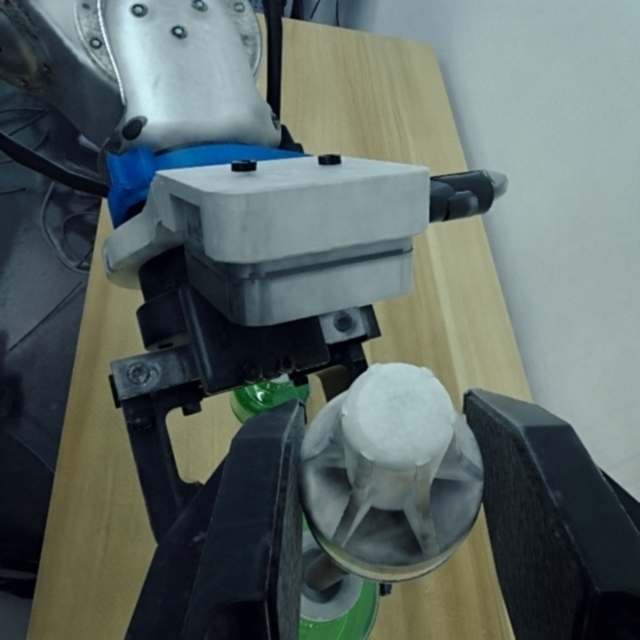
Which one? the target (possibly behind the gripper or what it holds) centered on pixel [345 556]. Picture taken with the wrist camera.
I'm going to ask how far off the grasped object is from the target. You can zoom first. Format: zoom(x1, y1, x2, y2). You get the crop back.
zoom(240, 360, 510, 630)
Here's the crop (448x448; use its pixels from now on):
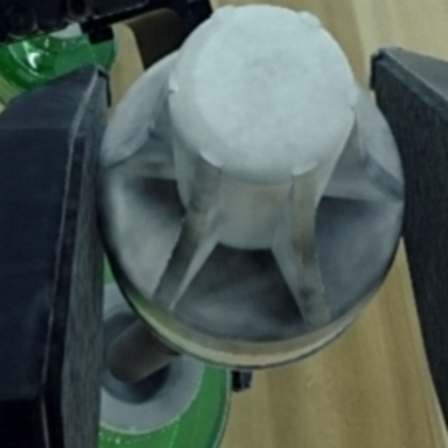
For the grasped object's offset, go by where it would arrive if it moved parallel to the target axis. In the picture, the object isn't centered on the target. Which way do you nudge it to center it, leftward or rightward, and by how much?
Rightward, 1.6 mm
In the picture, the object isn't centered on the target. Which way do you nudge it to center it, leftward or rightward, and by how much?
Rightward, 1.6 mm
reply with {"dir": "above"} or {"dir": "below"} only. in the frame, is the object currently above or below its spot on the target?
{"dir": "above"}
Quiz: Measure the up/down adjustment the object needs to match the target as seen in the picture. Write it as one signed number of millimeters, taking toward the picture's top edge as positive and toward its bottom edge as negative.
-4.6 mm
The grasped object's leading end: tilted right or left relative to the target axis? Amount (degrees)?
Right, 16 degrees
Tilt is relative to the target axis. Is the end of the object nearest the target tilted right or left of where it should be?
right
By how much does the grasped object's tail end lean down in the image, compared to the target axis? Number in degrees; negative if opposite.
4
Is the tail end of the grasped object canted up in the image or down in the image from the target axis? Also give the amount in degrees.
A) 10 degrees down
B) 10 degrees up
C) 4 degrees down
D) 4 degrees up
C
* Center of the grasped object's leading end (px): [241, 218]
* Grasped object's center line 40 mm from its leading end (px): [262, 88]
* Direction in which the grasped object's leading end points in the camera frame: [0.07, 0.47, 0.88]
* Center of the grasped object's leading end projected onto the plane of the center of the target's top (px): [162, 288]
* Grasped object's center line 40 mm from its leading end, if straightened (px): [426, 57]
